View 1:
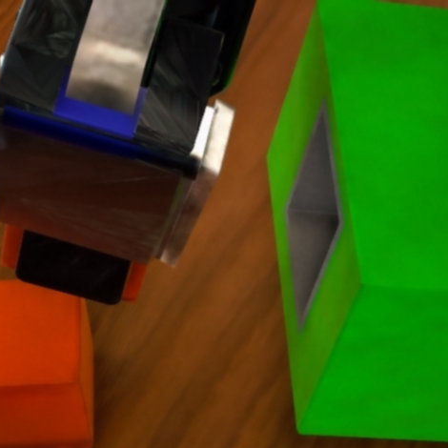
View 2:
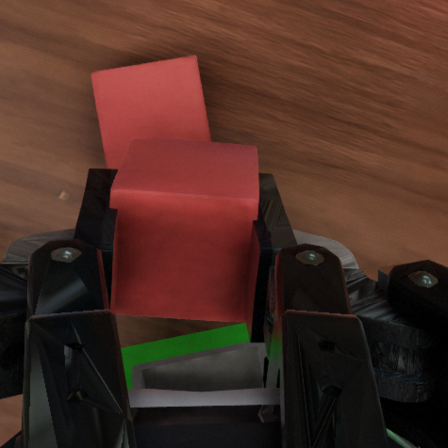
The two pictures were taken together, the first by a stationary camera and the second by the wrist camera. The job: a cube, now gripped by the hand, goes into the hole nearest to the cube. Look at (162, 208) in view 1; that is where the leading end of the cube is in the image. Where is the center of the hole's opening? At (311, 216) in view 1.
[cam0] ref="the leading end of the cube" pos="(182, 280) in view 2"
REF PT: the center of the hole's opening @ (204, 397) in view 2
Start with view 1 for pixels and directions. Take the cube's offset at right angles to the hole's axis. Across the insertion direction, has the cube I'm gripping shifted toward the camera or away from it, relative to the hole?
It has shifted away from the camera.
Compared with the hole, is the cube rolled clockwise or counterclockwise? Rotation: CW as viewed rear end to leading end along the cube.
clockwise
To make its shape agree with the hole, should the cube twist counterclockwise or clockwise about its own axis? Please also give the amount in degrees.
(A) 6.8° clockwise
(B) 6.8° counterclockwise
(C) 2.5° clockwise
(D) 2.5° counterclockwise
B
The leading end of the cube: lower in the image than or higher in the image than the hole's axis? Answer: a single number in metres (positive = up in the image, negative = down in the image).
-0.001
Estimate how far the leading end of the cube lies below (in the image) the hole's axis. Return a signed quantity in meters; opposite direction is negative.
0.001
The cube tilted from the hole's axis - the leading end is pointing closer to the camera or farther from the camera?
closer
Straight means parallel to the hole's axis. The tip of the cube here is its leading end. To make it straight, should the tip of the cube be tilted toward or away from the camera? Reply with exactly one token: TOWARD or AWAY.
AWAY
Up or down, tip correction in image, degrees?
Up 10.9°
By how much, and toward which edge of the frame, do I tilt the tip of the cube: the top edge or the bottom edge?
10.9° toward the top edge
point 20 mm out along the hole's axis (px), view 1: (216, 208)
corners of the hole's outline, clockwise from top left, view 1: (322, 110), (339, 223), (300, 320), (287, 210)
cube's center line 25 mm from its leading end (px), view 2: (189, 179)
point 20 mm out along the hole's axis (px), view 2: (190, 325)
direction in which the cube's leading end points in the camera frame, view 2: [-0.09, 0.95, 0.31]
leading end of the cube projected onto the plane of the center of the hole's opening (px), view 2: (204, 393)
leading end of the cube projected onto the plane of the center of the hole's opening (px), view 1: (309, 221)
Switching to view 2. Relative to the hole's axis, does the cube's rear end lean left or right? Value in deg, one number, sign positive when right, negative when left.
12.9
